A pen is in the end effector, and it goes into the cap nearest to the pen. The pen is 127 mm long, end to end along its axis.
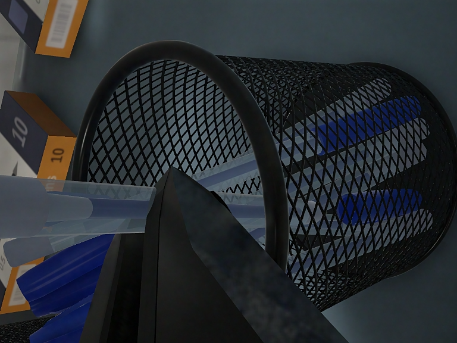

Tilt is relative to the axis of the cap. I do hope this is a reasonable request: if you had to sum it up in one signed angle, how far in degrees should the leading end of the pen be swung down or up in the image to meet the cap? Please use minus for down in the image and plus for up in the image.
+3°

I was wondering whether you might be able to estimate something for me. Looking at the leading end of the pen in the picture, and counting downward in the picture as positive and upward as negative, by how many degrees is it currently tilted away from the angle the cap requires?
+3°

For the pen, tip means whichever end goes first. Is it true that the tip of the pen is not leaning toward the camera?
Yes

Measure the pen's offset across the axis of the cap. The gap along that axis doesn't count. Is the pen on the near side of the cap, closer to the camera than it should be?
No

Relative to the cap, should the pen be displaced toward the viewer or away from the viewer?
Toward the viewer

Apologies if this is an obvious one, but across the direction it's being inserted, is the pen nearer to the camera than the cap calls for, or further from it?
further
